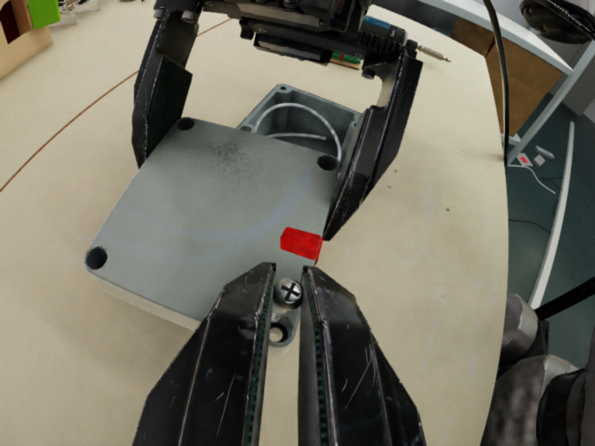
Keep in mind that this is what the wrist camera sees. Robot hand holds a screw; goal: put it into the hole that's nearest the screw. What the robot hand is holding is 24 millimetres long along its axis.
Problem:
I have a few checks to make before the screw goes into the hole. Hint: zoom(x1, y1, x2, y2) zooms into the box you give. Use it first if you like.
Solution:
zoom(230, 270, 330, 370)
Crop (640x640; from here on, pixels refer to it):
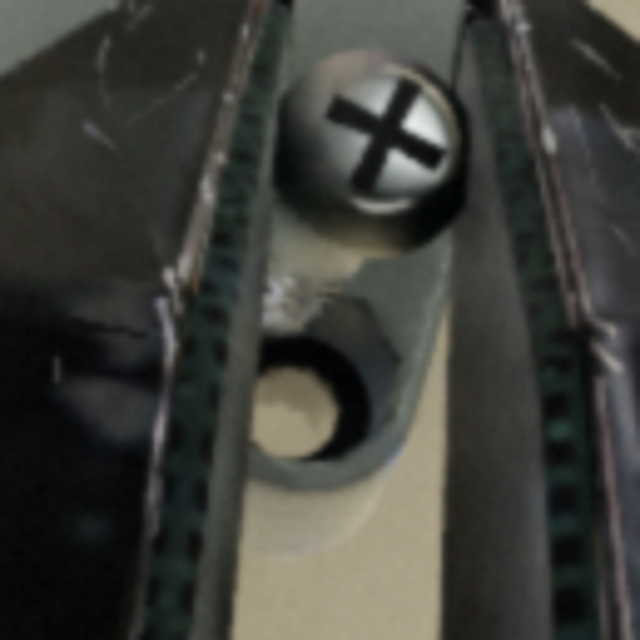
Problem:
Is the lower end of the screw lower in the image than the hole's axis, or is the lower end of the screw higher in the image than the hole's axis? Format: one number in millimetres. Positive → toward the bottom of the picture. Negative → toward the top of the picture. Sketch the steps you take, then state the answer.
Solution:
Lower end at [270, 298], hole at [304, 373]
Gap along the axis ≈ 1.6 mm
Pushed straight in, it lands at [267, 306]
Its miss has a component of 64.4 px toward the top of the picture
Scale that way ≈ 21.33 px/mm
Offset = 64.4 / 21.33 = 3.0 mm
Answer: -3.0
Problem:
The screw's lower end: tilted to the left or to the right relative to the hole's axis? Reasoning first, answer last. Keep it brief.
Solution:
Lower end at [270, 298]
20 mm back along its center line: [362, 168]
If it were straight, that would be at [322, 154]
The difference has a component of 40.5 px to the right
At about 28.37 px/mm, that's 40.5 / 28.37 = 1.4 mm
Its upper end leans asin(1.4 / 20) = 4° that way, so its lower end points to the left
Answer: Left
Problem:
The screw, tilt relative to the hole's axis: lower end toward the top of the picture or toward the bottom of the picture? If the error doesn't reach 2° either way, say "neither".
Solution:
neither
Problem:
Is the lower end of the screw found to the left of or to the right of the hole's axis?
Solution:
Left
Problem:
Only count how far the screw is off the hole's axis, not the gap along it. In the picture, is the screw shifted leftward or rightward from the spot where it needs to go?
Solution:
It's shifted leftward.
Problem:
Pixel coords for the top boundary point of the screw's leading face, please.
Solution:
[272, 252]
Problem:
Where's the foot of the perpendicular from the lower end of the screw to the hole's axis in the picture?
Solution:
[308, 365]
